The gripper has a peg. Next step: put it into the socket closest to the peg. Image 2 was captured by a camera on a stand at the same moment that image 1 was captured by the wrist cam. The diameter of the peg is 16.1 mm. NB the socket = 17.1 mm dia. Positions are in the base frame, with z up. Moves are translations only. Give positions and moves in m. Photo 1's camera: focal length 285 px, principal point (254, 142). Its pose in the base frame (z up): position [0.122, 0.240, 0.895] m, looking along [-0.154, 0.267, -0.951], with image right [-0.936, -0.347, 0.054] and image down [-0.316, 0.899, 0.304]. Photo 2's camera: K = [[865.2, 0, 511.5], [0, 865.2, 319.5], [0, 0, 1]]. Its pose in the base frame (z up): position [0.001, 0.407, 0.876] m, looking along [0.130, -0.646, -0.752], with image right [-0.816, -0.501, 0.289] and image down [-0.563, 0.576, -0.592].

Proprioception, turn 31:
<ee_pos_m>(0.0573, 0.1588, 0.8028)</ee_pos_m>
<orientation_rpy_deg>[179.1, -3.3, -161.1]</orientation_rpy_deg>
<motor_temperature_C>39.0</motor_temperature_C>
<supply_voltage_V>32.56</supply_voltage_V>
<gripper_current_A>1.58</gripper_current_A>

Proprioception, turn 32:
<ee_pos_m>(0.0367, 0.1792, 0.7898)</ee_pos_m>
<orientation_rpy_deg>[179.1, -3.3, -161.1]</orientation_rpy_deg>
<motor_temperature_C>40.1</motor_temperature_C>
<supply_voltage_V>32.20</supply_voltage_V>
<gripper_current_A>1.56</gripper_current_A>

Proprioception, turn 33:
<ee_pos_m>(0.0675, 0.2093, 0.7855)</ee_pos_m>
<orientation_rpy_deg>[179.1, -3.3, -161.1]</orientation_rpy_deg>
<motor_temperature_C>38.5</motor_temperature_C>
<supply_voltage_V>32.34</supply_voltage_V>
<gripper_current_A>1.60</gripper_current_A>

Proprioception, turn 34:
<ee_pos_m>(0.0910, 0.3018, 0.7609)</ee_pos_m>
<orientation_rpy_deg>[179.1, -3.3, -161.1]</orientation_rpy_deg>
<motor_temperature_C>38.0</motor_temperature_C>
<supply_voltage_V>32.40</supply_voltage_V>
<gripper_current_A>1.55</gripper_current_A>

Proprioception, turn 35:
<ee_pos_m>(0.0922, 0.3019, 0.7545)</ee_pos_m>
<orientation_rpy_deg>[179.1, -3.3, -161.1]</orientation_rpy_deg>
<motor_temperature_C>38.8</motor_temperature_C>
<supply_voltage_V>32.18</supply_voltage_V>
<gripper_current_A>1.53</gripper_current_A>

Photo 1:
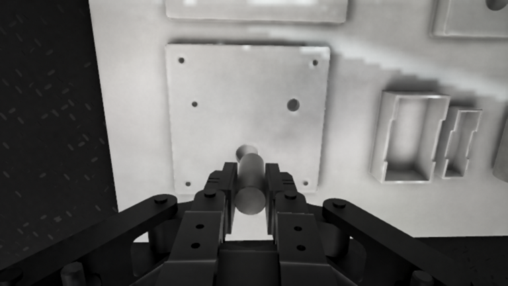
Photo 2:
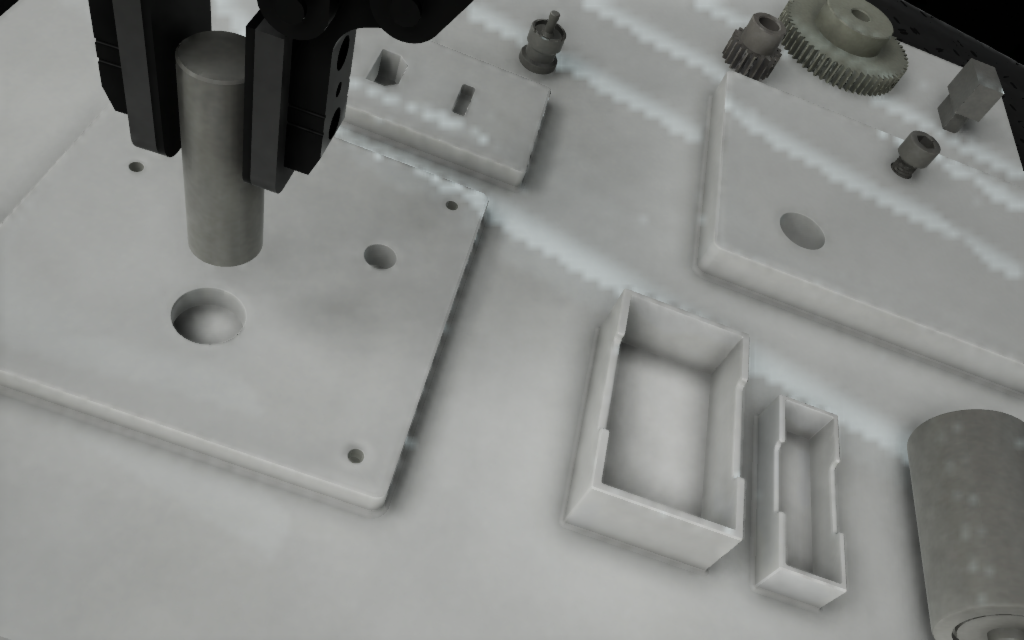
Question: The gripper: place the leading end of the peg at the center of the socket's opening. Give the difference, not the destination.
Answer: (0.0010, 0.0033, -0.0255)

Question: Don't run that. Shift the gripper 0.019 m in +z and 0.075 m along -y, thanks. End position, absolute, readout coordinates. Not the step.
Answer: (0.0922, 0.2269, 0.7735)

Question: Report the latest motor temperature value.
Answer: 38.8 C
